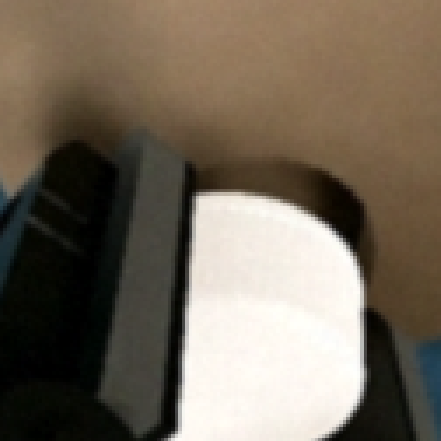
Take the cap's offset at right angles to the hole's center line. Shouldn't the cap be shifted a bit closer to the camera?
No
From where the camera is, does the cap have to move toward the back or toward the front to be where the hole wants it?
back
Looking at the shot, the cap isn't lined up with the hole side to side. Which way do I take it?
Right
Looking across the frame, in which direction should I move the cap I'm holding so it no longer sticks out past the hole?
To the right.
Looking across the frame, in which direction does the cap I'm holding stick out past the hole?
To the left.
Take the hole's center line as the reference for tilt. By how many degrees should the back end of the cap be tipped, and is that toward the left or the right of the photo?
7°, toward the right.
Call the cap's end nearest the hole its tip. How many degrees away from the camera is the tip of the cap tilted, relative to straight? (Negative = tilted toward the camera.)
-7°
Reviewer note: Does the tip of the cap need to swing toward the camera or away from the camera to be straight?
The tip needs to swing 7° away from the camera.
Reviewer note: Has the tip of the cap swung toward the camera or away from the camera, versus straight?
The tip has swung 7° toward the camera.
